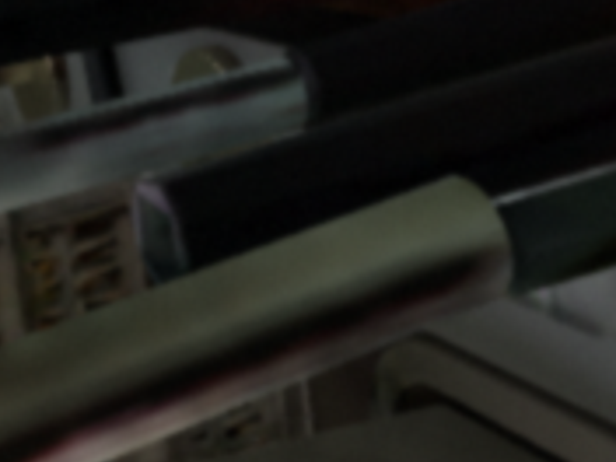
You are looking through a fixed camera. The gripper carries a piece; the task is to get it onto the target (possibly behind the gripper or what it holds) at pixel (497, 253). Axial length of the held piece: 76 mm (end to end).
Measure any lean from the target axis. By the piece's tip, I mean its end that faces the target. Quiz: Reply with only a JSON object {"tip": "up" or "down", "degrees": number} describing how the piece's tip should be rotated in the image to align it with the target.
{"tip": "down", "degrees": 4.7}

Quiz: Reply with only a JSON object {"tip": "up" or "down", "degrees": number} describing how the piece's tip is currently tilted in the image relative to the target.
{"tip": "up", "degrees": 4.7}

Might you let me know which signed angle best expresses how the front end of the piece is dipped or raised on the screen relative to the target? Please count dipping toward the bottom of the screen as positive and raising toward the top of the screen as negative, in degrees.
-4.7°

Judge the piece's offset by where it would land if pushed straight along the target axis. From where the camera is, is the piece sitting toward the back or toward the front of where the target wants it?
back

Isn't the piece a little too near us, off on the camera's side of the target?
No

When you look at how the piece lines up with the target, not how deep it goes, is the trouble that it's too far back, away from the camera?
Yes

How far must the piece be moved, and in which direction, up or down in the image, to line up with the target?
2.1 mm down
